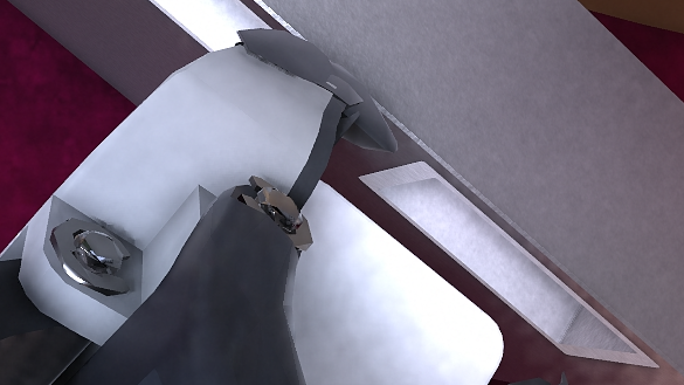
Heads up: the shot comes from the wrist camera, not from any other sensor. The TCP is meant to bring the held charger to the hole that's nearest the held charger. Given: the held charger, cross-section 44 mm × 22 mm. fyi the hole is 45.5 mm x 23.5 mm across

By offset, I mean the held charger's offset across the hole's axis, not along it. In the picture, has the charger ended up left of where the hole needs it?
Yes
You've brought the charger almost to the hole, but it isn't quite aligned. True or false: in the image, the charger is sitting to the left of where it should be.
True
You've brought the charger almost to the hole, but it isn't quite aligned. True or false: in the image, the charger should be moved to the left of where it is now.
False
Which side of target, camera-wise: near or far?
Near.
